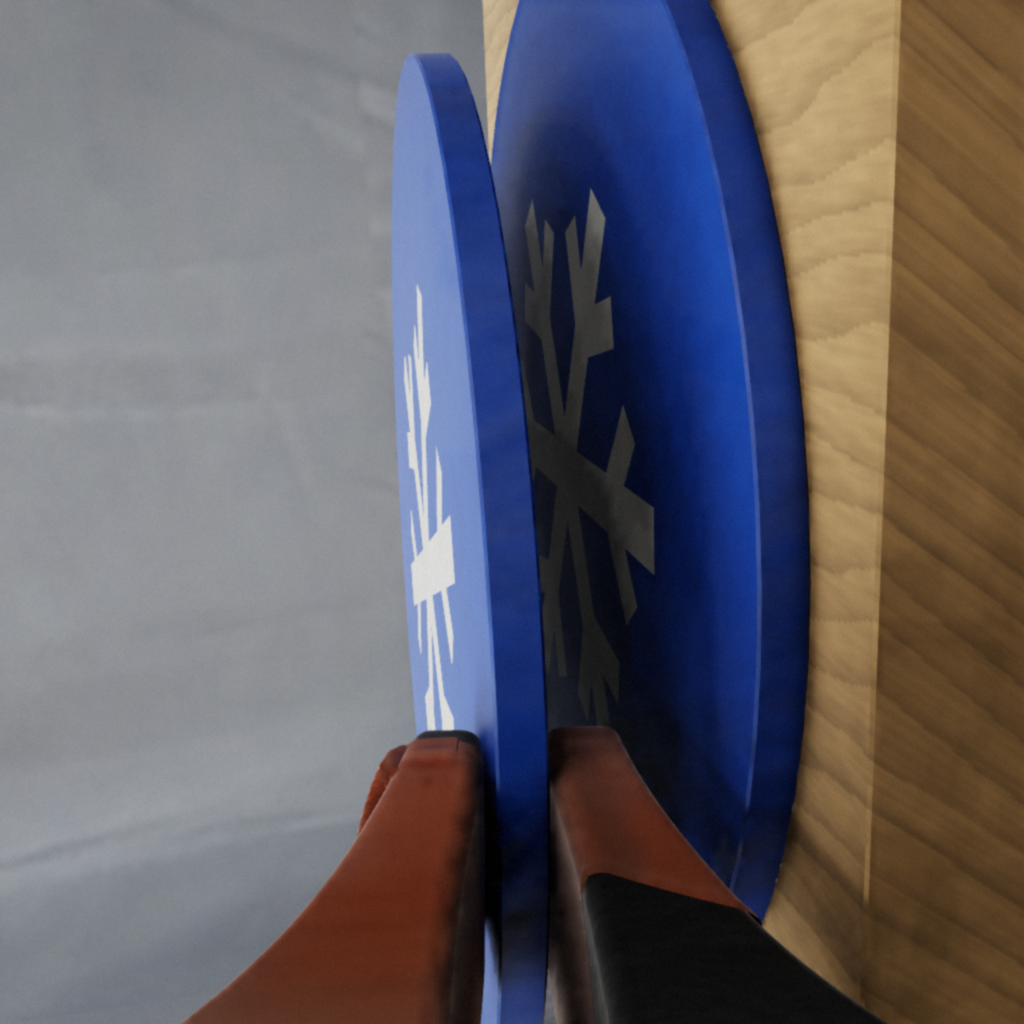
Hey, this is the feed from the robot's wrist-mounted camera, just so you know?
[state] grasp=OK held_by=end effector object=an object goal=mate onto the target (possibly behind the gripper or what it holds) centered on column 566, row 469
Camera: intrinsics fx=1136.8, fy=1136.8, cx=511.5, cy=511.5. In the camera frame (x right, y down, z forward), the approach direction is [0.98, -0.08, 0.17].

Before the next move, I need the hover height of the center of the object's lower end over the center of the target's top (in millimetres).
16.4 mm
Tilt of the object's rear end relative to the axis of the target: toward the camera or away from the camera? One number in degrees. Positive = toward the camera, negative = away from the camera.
-1
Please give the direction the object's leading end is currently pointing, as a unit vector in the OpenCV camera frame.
[0.99, -0.06, 0.15]
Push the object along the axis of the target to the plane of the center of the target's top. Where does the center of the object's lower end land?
(562, 560)
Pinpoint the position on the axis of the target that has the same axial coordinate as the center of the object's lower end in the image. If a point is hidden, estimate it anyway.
(458, 477)
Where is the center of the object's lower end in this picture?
(459, 569)
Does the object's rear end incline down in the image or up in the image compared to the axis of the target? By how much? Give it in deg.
up, 1°
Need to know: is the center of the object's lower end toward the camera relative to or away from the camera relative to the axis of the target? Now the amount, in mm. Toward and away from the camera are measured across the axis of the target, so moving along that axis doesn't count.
away, 8.2 mm
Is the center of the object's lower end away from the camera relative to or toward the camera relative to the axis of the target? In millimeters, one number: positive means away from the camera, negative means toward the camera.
+8.2
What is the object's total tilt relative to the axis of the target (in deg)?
2°
